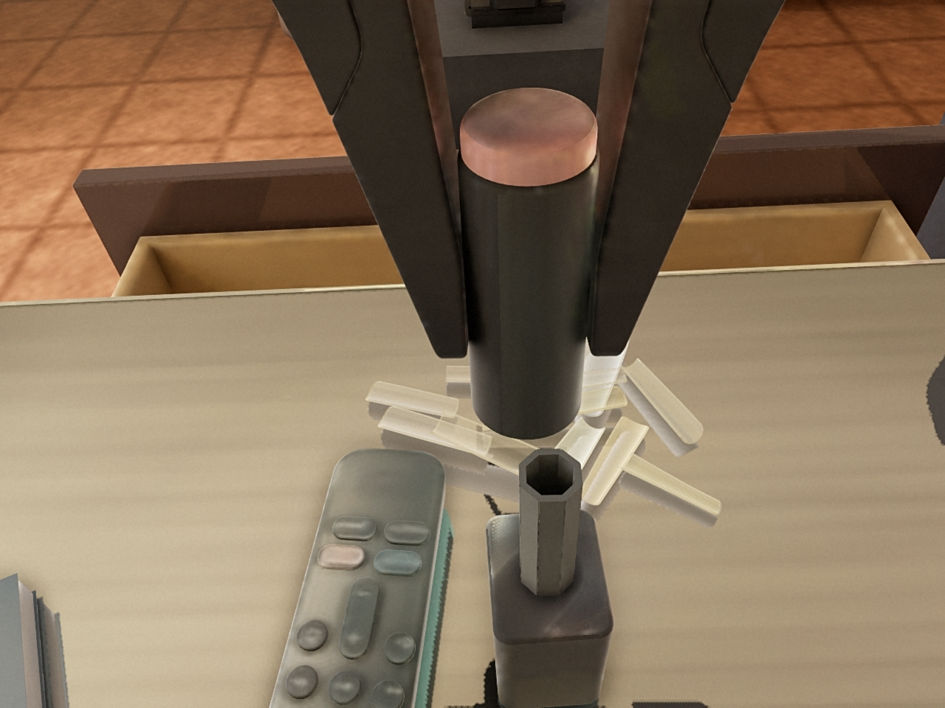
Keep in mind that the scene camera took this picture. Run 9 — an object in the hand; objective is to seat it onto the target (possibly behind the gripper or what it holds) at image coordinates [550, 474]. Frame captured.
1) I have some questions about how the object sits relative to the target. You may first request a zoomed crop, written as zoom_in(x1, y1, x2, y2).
zoom_in(260, 110, 800, 650)
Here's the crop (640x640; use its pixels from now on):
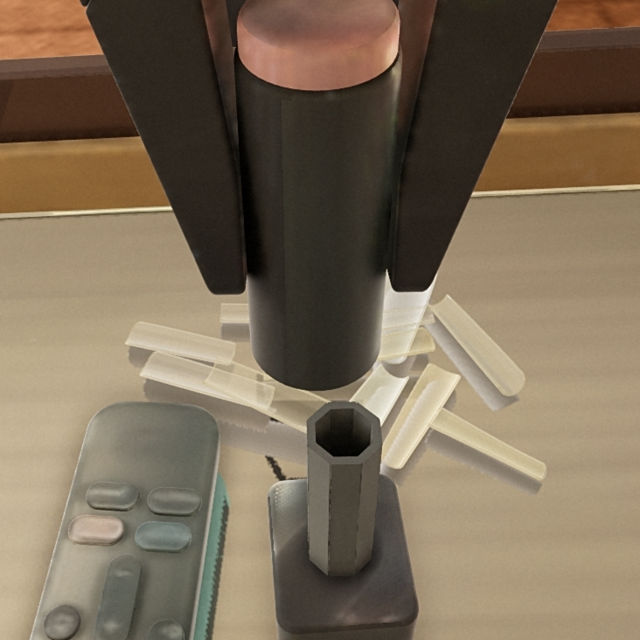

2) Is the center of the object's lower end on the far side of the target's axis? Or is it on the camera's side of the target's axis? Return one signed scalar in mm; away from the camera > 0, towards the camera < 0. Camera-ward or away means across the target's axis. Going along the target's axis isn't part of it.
-7

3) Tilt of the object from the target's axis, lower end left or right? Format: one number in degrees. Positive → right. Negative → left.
0

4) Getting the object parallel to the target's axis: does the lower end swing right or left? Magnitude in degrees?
0°

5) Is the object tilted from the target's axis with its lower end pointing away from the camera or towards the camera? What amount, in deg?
Towards, 1°

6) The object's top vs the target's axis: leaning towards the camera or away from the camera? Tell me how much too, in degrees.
Away, 1°
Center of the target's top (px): (344, 432)
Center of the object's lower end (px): (315, 339)
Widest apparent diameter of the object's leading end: 130 px
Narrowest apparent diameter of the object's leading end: 99 px
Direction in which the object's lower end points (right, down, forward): [0.05, 0.69, 0.72]
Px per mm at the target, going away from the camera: 5.2
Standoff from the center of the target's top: 32 mm
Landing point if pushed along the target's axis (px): (315, 467)
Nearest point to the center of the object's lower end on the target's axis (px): (349, 301)
